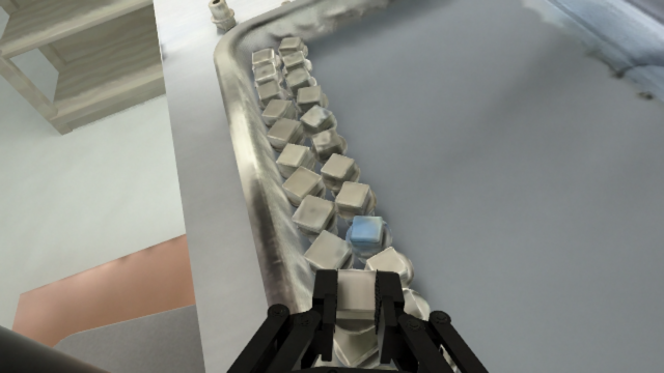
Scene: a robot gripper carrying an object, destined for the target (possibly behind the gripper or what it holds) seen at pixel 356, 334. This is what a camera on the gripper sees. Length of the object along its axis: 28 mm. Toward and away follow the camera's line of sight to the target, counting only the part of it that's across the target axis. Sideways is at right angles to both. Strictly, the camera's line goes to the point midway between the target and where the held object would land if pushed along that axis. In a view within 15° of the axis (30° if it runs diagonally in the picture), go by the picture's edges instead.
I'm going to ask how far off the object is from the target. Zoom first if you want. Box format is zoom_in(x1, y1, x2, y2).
zoom_in(270, 213, 430, 373)
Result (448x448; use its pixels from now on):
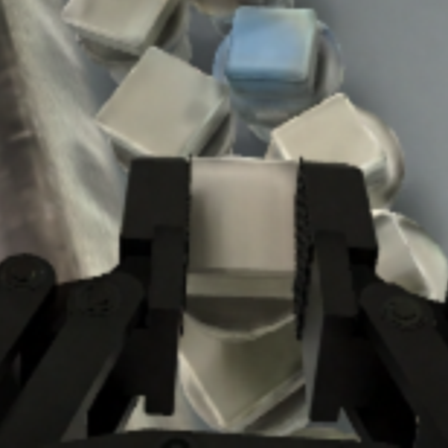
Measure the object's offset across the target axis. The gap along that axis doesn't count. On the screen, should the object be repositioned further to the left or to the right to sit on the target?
It should be repositioned further to the left.
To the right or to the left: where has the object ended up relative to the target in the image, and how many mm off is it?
To the right, 3 mm
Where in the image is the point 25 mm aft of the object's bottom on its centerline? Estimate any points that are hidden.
(239, 222)
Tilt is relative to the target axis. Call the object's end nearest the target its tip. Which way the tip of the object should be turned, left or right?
It should be turned to the right.
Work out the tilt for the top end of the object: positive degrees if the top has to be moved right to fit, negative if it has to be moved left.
-11°
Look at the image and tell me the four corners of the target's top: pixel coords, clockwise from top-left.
(158, 327), (258, 256), (329, 355), (224, 432)
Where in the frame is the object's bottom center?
(231, 283)
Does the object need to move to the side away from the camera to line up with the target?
No
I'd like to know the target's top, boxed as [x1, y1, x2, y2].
[158, 256, 329, 432]
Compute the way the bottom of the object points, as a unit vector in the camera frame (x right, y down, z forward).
[-0.01, 0.60, 0.80]
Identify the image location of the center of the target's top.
(242, 340)
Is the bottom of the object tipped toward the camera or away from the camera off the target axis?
Away
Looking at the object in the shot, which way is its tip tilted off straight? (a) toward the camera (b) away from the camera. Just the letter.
b
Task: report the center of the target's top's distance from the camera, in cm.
21.1 cm
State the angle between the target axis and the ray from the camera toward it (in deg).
21 degrees
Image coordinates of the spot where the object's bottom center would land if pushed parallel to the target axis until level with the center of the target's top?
(247, 315)
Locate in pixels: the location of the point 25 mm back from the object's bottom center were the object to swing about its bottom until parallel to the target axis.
(201, 219)
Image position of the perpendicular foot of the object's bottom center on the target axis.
(226, 309)
